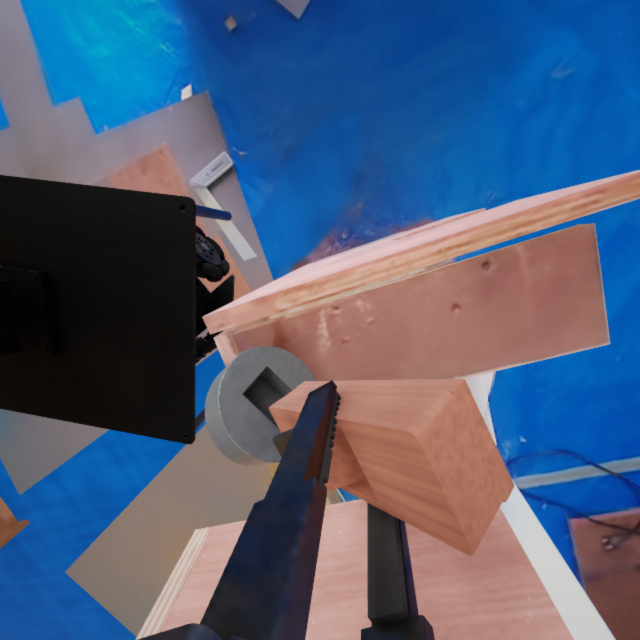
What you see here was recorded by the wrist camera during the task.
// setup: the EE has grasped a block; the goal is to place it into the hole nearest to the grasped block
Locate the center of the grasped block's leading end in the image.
(302, 422)
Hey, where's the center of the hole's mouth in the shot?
(275, 399)
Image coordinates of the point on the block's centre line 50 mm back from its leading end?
(351, 433)
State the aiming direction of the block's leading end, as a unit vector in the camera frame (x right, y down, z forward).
[-0.51, 0.18, 0.84]
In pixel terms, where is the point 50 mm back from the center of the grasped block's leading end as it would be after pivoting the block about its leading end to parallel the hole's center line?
(356, 400)
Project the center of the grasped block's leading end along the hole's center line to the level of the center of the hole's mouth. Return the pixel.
(274, 432)
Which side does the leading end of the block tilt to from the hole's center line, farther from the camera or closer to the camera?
farther
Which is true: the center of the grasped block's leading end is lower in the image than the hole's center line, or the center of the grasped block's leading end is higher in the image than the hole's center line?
lower
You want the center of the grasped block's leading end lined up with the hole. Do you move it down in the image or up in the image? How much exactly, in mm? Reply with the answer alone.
up, 20.6 mm
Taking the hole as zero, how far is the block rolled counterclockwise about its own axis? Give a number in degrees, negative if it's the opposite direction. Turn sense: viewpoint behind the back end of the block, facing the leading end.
-15
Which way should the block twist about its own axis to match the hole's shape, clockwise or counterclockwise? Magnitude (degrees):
counterclockwise, 15°
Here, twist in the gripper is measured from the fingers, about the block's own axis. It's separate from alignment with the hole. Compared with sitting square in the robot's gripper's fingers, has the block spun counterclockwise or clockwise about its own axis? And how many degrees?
clockwise, 10°
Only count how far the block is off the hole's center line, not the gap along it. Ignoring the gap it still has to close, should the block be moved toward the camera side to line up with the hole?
No
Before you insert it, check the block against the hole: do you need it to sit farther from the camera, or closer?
Farther
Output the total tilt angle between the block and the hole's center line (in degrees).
18°
